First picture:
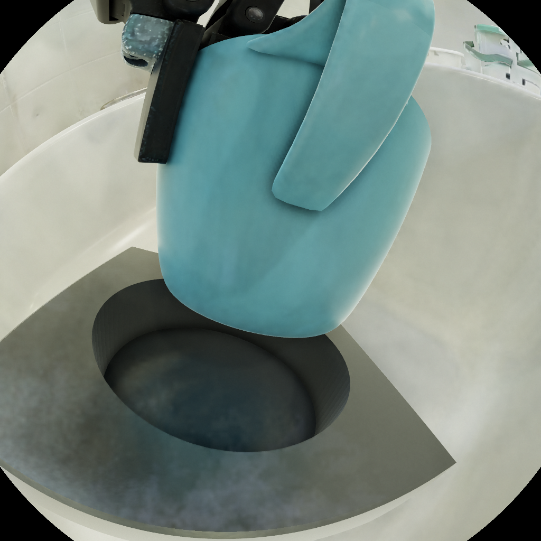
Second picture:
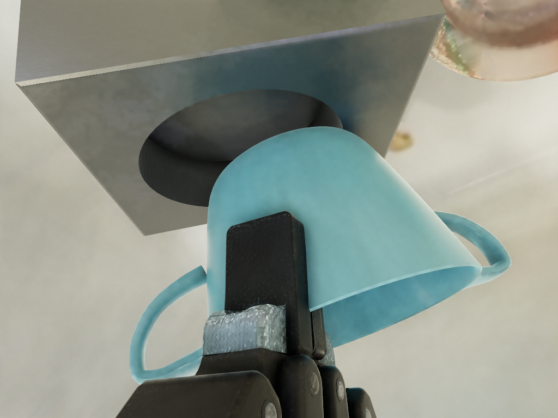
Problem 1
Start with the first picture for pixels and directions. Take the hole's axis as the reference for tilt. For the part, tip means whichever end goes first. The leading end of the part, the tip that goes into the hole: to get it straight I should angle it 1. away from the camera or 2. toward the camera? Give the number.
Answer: 1
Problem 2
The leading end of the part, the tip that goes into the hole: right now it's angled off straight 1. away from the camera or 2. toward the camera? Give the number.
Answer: 2
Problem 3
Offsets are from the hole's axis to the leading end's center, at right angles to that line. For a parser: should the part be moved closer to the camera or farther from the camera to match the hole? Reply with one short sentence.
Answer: It should be moved closer to the camera.
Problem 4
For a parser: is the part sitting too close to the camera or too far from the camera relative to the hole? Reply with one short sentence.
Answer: It is too far from the camera.
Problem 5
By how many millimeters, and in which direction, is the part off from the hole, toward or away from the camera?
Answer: 18 mm away from the camera
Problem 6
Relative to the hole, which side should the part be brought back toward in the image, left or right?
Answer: Left
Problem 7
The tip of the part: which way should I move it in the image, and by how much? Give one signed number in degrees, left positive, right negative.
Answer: 3°
